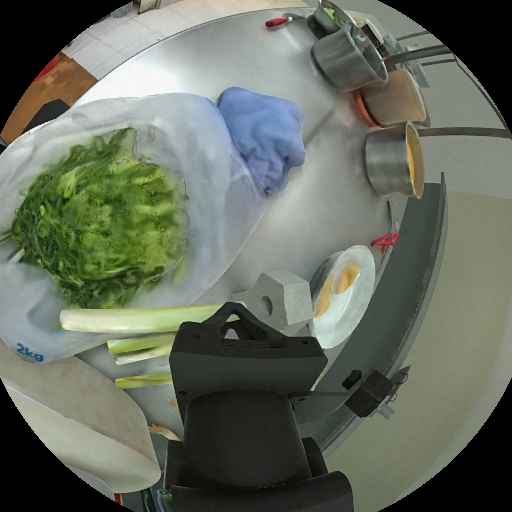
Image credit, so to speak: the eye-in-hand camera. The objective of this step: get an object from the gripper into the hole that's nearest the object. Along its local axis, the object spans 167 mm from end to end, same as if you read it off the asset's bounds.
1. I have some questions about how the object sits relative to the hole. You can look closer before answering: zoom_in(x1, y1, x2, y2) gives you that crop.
zoom_in(170, 250, 290, 370)
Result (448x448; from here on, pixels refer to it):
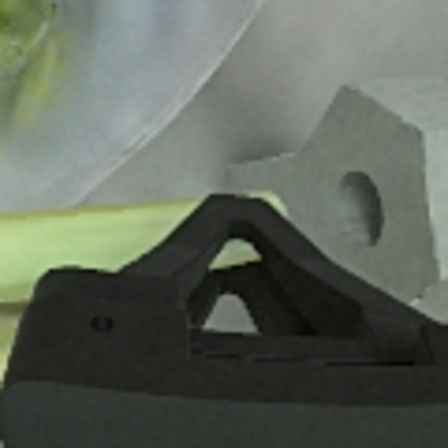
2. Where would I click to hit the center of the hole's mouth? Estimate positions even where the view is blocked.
(358, 210)
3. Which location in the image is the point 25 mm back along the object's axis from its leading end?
(185, 235)
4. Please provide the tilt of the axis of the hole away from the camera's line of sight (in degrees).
57
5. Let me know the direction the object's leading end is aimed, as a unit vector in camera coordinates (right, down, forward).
[0.87, 0.00, 0.49]
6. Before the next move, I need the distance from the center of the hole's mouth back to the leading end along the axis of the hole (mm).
22.7
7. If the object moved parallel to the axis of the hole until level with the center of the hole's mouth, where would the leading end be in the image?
(354, 212)
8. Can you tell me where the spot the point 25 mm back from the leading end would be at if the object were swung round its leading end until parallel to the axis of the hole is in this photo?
(185, 234)
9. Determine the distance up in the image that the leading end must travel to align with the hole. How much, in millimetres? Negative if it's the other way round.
0.4
